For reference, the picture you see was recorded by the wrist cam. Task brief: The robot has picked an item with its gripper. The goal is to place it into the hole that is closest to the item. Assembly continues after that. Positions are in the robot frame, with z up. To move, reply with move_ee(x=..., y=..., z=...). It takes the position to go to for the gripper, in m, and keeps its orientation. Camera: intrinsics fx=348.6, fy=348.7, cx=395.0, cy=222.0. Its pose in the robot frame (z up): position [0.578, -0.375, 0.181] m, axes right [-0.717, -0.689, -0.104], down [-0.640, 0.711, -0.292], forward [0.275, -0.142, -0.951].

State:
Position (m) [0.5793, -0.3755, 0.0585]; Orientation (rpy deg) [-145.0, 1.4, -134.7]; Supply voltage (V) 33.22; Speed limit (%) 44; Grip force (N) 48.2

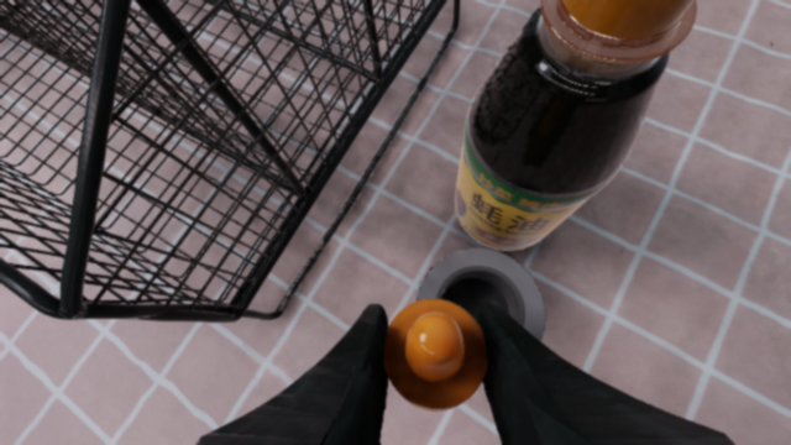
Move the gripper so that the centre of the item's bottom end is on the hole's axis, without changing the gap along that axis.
move_ee(x=0.5769, y=-0.4007, z=0.0585)
